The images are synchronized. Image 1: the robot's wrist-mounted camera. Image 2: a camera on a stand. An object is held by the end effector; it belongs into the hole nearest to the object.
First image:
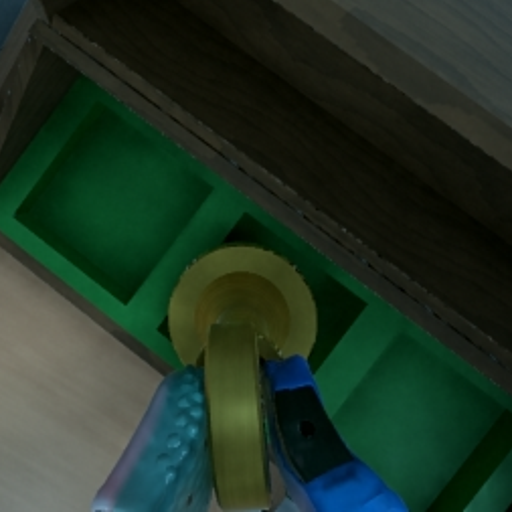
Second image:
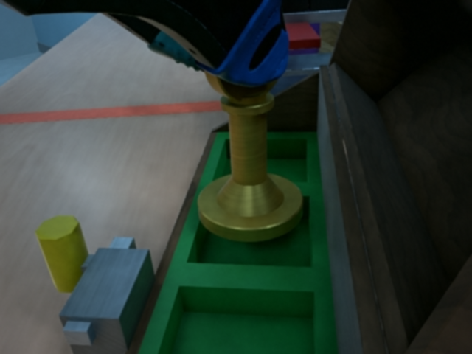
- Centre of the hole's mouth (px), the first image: (260, 317)
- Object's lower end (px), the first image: (242, 313)
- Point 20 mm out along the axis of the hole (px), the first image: (262, 341)
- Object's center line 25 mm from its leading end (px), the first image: (241, 343)
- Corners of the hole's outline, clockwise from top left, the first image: (245, 210), (369, 303), (276, 425), (154, 329)
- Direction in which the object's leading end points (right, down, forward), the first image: [0.08, 0.04, 1.00]
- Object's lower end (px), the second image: (250, 210)
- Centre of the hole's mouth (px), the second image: (253, 226)
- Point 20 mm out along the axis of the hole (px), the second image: (251, 181)
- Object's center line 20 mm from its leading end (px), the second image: (249, 164)
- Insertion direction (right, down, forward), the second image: [0.06, 0.86, 0.51]
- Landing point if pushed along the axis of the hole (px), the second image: (250, 217)
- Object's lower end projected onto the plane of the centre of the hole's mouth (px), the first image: (242, 309)

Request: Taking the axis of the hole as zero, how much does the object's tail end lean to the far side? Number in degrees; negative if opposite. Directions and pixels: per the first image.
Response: -1

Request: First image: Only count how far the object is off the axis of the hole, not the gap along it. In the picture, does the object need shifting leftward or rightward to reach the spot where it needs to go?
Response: It needs shifting rightward.

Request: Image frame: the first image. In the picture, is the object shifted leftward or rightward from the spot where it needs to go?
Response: It's shifted leftward.

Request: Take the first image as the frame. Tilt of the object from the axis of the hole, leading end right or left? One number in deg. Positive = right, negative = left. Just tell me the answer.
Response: 0

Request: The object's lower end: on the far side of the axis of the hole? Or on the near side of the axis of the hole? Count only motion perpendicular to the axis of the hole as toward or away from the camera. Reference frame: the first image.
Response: Near side

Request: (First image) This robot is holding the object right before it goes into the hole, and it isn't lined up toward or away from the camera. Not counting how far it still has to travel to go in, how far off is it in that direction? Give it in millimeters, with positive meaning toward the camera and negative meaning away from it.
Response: +2 mm

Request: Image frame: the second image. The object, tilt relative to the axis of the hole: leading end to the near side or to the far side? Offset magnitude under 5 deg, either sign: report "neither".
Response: neither

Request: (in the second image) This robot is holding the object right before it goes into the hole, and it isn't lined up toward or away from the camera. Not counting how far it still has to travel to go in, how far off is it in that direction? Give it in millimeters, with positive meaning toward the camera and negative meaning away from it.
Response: -5 mm
